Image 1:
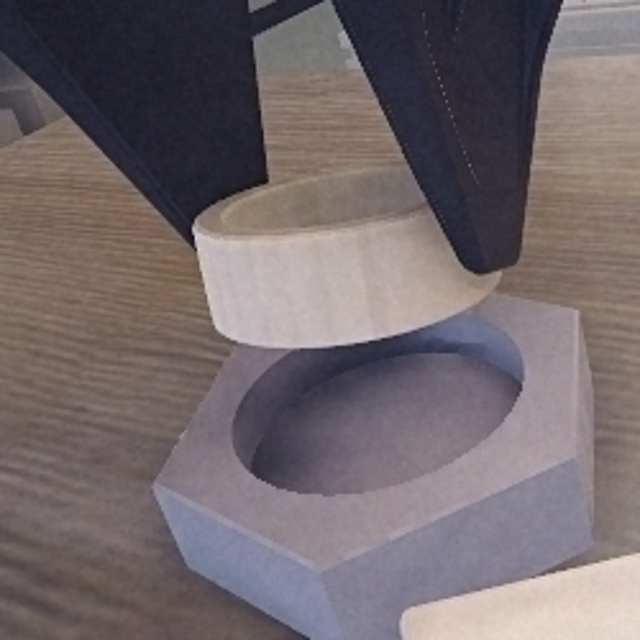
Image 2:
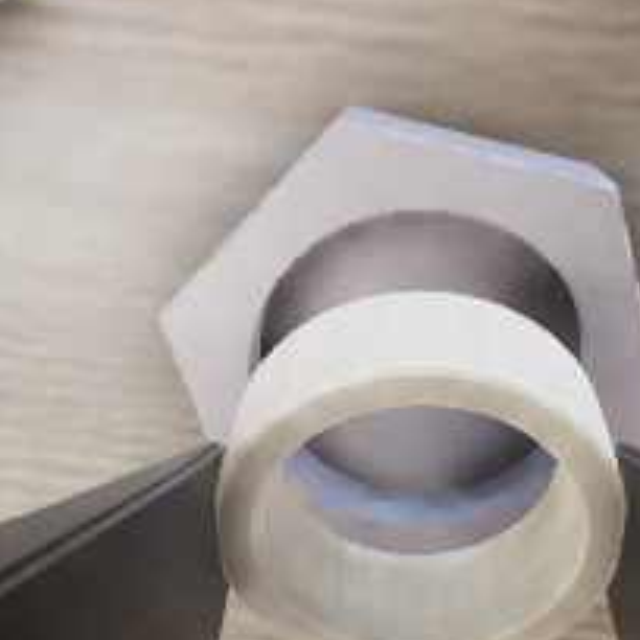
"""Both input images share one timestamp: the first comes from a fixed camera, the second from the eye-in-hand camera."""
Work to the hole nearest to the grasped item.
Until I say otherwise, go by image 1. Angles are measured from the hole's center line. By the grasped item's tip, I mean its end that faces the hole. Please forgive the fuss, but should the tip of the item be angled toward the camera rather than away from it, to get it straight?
No
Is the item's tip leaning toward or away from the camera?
It's leaning toward the camera.
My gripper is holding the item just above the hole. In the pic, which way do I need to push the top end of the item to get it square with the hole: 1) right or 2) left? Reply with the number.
2
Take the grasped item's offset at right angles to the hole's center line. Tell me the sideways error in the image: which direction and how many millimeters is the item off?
Right, 1.6 mm
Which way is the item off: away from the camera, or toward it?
away
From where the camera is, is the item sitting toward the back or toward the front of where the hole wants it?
back
